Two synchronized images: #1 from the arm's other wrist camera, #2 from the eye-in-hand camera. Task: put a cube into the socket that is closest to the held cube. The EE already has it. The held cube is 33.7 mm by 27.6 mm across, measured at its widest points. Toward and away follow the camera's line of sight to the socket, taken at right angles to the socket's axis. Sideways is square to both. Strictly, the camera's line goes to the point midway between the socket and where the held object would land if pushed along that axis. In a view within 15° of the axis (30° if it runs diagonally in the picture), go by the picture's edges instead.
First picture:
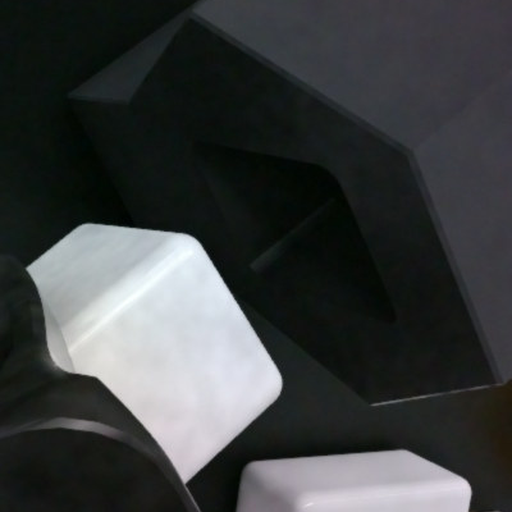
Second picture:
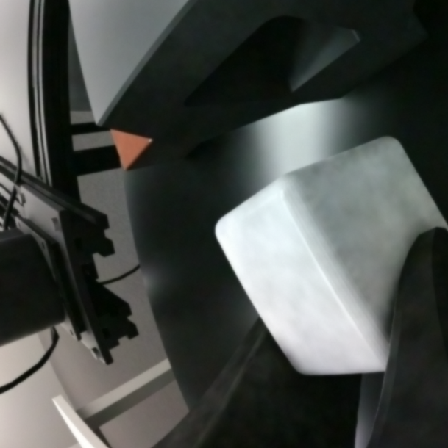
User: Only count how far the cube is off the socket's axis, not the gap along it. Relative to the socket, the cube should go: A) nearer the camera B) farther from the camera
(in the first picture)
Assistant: B
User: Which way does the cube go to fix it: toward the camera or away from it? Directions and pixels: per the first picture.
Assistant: Away from the camera, 5.6 mm.
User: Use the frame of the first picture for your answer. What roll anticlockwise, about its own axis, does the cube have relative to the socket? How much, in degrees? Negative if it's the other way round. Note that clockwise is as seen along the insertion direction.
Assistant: +8.7
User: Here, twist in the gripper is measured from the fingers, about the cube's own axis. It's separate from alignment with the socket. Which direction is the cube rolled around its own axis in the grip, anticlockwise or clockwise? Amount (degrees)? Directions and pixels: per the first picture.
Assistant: Anticlockwise, 7.7°
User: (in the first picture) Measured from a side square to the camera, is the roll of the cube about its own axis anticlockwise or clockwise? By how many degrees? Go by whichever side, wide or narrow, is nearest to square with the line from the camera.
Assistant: Clockwise, 24.5°
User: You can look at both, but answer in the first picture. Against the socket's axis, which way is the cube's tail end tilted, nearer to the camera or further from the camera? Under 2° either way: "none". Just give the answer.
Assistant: none
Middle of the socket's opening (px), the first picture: (288, 228)
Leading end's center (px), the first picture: (184, 295)
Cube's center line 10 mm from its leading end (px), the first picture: (134, 338)
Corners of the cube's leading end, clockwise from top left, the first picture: (88, 217), (198, 227), (295, 386), (172, 348)
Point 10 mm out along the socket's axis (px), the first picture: (241, 266)
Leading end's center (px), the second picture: (304, 176)
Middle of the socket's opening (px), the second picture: (280, 66)
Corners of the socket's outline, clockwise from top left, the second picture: (177, 108), (274, 12), (369, 33), (284, 98)
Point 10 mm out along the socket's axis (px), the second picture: (302, 108)
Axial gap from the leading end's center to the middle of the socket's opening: 22.2 mm
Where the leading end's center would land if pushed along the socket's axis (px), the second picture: (254, 79)
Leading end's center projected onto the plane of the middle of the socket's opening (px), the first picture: (291, 207)
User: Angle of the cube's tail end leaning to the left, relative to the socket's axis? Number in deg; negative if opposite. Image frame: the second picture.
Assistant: +0.3
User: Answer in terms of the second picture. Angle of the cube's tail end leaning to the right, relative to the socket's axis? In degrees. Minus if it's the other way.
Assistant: -0.3
